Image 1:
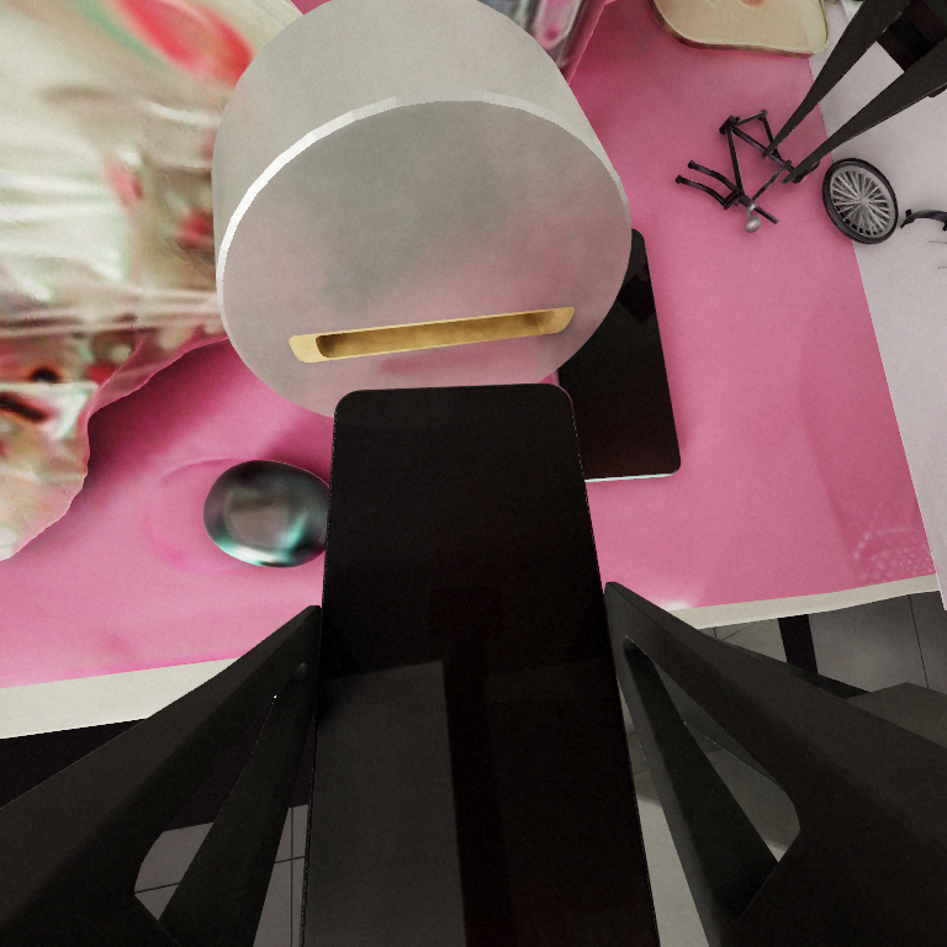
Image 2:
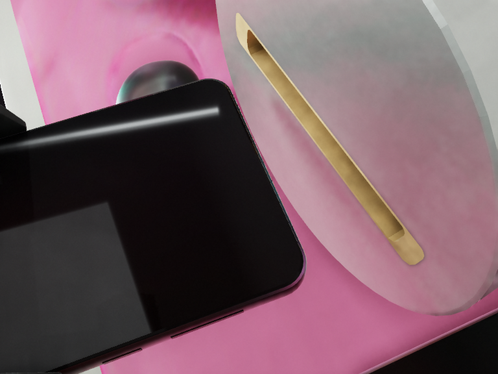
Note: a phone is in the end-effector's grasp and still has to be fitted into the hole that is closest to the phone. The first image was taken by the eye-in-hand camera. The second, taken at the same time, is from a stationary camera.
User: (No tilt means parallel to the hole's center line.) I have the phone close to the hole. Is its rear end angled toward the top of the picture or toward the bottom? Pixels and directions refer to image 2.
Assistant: Top

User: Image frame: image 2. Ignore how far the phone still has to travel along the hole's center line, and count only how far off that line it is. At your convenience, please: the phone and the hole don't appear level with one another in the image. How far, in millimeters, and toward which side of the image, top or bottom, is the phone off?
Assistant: Toward the bottom, 3.2 mm

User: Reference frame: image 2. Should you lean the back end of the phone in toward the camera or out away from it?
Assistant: toward

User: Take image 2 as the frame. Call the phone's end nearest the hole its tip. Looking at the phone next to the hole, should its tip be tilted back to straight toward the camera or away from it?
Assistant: Its tip should be tilted back away from the camera.

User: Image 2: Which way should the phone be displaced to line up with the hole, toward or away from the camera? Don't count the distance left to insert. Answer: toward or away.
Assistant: toward
